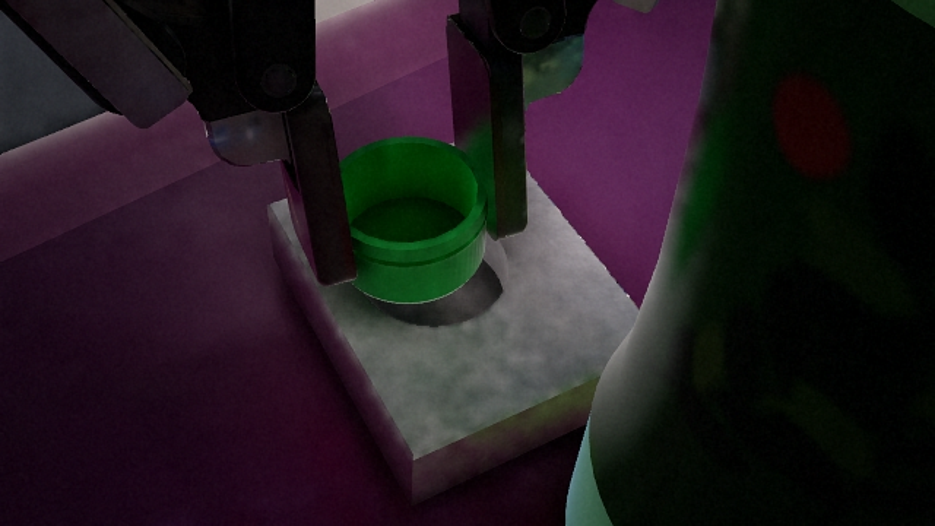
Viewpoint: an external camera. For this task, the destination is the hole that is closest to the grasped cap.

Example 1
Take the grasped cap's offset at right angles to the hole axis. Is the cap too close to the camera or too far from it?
Too far
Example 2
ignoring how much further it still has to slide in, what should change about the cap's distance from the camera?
make it closer
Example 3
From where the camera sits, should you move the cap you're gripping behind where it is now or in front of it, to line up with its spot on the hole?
In front
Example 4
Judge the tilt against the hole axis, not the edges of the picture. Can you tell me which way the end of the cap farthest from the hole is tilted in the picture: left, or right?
Left
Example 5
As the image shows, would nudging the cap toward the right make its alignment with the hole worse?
No
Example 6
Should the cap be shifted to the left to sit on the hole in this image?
No
